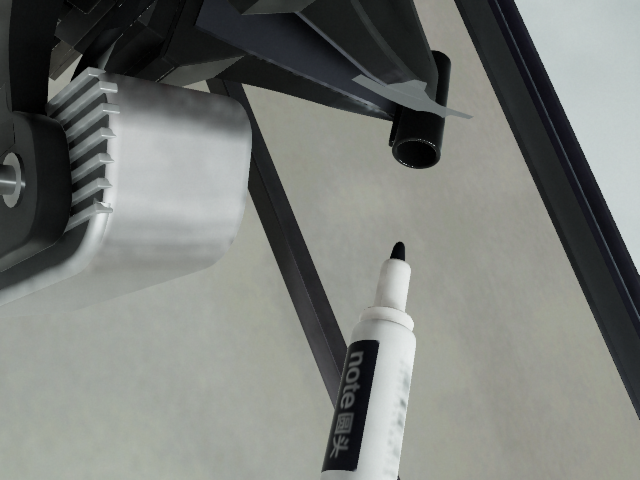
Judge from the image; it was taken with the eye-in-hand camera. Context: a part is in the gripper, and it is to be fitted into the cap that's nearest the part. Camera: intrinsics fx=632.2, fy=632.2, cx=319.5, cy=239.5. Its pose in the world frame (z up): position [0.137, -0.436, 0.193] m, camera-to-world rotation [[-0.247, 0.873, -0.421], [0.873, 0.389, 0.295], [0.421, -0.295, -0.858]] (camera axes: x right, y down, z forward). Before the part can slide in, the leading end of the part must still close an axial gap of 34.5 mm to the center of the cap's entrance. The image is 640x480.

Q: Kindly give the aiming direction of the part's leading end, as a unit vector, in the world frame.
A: [-0.99, 0.04, -0.16]

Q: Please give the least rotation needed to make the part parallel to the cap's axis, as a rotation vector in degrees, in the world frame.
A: [0, 6, 3]

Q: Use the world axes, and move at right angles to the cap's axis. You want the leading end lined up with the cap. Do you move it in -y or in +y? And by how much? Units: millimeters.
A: +y, 4 mm

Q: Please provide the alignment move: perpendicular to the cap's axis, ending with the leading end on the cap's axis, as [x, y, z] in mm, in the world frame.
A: [0.4, 3.6, -7.6]

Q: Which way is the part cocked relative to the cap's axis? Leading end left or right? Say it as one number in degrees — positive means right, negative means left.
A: -0.5

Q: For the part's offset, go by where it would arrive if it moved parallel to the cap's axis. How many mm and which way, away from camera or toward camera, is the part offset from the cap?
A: 8 mm toward the camera.

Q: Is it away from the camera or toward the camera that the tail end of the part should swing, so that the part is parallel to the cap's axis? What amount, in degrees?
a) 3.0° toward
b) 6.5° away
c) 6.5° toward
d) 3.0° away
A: b

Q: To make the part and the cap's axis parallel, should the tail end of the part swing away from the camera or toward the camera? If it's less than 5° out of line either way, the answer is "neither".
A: away

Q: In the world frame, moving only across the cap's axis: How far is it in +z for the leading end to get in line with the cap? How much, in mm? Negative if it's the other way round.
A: -8

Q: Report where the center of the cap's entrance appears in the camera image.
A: (415, 154)

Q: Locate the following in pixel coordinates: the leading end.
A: (400, 242)

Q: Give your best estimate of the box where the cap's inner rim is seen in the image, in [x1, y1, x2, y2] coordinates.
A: [395, 141, 436, 166]

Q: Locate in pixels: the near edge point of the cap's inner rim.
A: (418, 141)

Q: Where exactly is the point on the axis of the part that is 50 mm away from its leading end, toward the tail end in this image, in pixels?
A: (366, 433)

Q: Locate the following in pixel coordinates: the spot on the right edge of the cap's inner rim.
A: (436, 157)

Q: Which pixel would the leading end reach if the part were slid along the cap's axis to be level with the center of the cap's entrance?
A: (420, 136)
